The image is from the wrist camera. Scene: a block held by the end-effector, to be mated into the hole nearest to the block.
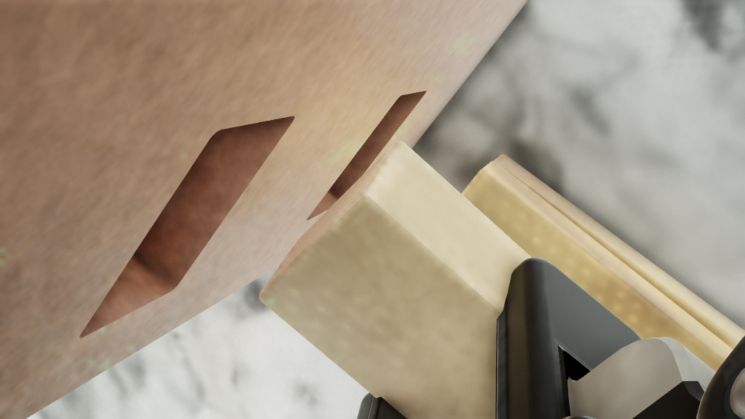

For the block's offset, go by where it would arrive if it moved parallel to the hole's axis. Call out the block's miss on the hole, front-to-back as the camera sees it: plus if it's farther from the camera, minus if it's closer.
+13.3 mm
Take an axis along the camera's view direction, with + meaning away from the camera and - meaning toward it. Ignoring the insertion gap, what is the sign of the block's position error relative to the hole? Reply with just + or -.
+
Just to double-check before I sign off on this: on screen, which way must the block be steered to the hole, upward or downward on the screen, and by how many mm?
Downward, 11.2 mm
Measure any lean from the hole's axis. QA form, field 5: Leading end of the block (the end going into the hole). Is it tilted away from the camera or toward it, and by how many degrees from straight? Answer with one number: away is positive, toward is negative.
-14°
